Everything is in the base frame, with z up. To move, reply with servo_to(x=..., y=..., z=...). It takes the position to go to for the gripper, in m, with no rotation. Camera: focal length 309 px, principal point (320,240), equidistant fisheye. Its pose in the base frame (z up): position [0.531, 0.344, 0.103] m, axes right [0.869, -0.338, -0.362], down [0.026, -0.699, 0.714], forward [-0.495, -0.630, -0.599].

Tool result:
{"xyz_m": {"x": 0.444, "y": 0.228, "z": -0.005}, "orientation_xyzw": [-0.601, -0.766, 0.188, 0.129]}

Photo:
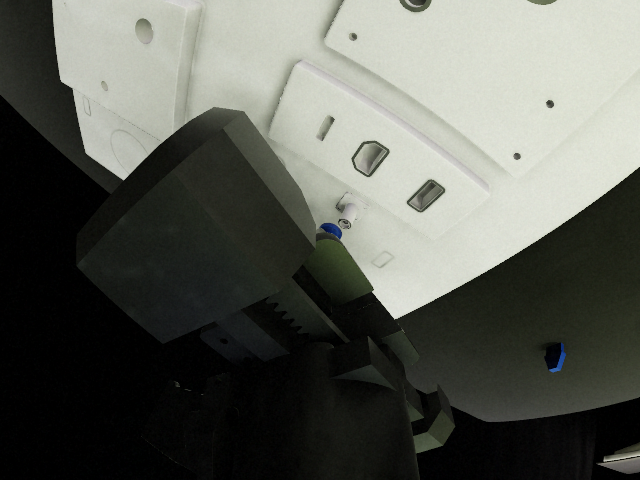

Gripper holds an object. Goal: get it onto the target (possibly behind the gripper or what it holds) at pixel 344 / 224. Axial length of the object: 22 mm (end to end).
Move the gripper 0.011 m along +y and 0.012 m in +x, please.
servo_to(x=0.456, y=0.239, z=-0.005)
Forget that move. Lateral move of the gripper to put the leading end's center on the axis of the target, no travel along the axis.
servo_to(x=0.451, y=0.228, z=-0.005)
